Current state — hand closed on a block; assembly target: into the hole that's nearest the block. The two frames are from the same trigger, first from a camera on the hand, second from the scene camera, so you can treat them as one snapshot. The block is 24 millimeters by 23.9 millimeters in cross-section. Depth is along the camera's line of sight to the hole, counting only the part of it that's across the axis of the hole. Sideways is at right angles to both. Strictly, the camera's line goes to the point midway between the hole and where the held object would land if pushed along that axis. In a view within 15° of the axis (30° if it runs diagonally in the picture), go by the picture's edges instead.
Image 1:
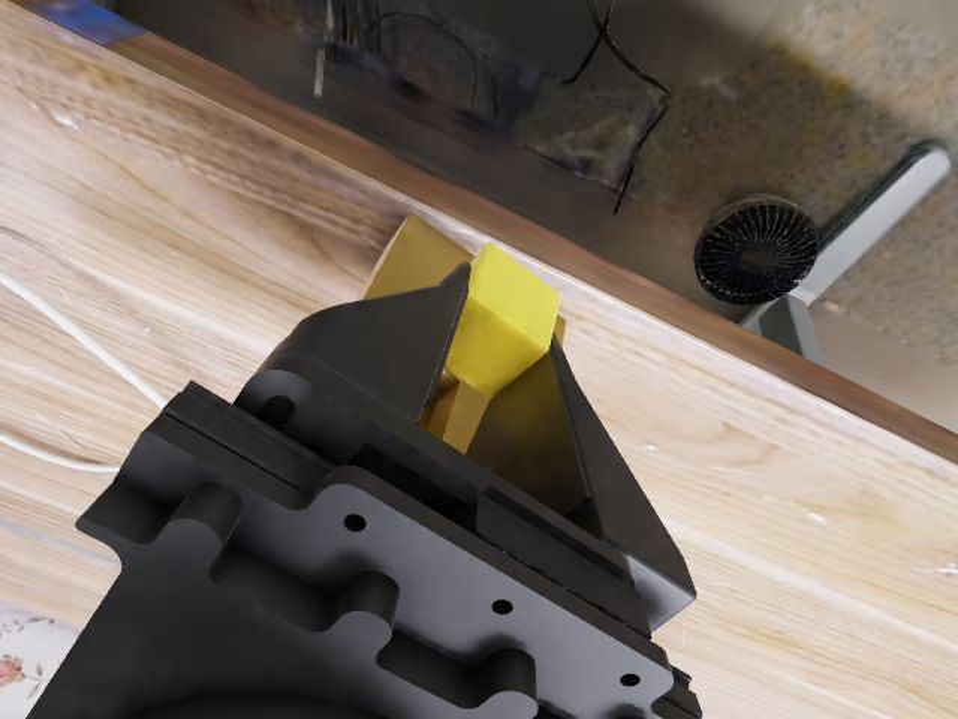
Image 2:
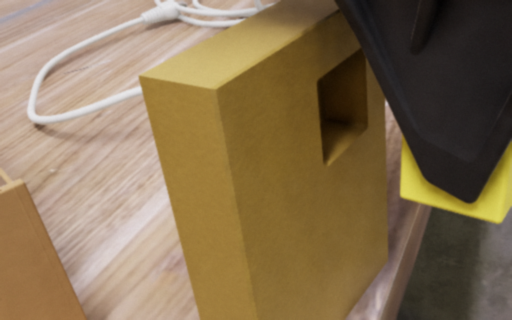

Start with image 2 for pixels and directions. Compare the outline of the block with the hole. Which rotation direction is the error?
Clockwise
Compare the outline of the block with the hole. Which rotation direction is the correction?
Counterclockwise
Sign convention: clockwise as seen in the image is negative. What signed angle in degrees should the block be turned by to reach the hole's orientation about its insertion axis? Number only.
3
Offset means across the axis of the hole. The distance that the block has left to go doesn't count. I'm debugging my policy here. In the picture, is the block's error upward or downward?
Downward
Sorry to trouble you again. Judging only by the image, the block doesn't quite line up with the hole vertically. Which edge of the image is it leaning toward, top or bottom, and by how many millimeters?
Bottom, 4 mm
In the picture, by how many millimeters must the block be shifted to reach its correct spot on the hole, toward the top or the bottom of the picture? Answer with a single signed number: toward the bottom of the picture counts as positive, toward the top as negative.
-4 mm
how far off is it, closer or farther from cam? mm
closer, 1 mm
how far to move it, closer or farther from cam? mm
farther, 1 mm
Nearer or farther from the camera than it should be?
nearer
